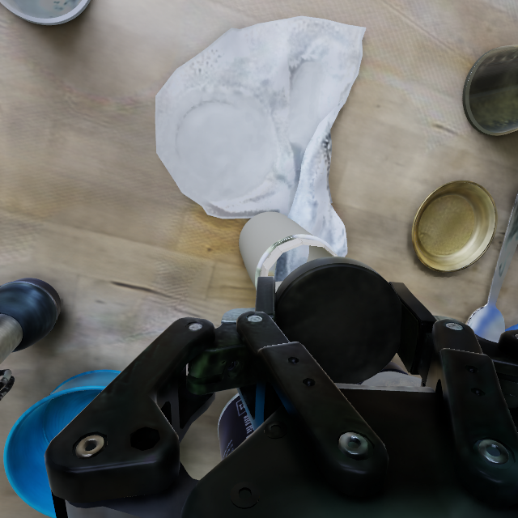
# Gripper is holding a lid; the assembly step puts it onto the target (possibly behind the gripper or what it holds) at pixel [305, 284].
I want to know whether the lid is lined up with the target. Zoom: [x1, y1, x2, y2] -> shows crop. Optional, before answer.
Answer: [210, 160, 460, 410]
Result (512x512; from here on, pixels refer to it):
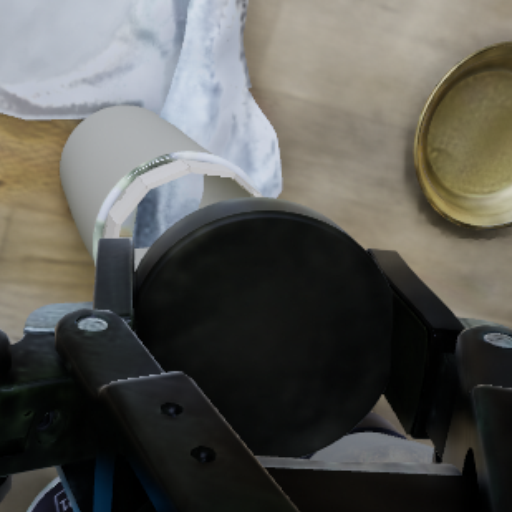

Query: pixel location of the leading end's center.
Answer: (250, 317)

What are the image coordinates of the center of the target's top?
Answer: (196, 254)

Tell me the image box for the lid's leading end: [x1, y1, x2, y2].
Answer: [125, 196, 377, 431]

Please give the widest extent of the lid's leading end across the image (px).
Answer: 254

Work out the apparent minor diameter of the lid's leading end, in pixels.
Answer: 233

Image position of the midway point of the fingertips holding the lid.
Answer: (240, 281)

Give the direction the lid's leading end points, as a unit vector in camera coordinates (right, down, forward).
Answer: [0.01, -0.21, 0.98]

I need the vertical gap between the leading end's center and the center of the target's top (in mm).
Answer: 39.3

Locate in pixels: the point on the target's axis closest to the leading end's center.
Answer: (253, 316)

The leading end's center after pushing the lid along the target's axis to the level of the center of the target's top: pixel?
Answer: (194, 255)

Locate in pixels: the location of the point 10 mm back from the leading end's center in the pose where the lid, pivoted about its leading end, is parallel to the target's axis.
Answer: (269, 338)

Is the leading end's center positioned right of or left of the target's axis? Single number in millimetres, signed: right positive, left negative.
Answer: -0.5

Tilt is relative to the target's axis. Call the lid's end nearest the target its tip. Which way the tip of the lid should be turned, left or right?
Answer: It should be turned to the left.

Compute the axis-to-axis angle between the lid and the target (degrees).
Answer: 11
